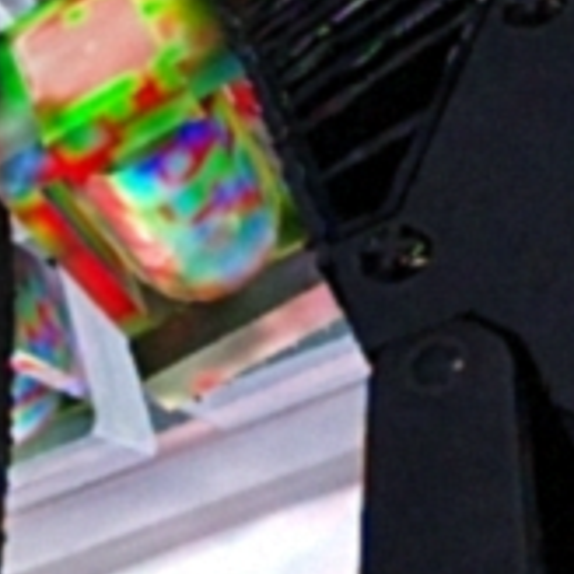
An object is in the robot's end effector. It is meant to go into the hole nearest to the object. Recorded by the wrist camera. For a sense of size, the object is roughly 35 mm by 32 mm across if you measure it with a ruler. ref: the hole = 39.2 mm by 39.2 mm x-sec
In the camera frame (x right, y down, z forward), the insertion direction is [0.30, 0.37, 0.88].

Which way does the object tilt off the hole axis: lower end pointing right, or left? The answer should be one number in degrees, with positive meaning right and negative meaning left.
4
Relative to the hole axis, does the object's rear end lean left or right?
left
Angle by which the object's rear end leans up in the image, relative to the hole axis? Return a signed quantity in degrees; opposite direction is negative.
14
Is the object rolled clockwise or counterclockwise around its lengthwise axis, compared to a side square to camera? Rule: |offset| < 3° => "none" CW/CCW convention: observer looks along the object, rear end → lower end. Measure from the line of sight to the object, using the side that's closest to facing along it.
clockwise
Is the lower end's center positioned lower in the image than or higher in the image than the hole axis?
lower
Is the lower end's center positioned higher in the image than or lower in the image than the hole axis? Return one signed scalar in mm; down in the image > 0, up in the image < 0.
7.1
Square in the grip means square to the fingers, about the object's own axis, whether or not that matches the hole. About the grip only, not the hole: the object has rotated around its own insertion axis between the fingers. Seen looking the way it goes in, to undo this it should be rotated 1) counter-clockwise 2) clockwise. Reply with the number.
2
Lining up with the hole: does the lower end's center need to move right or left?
left
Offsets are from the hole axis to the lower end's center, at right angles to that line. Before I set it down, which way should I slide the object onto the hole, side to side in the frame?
Left
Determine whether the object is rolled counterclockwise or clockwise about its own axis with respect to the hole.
counterclockwise
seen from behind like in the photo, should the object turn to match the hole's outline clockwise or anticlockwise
clockwise
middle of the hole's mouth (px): [235, 241]
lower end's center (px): [239, 275]
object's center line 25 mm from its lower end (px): [174, 180]
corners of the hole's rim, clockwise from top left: [85, 178], [315, 80], [409, 313], [151, 413]
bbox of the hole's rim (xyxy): [85, 80, 409, 413]
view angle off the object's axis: 36°
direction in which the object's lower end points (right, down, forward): [0.37, 0.57, 0.74]
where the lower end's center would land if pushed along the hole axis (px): [249, 285]
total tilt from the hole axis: 15°
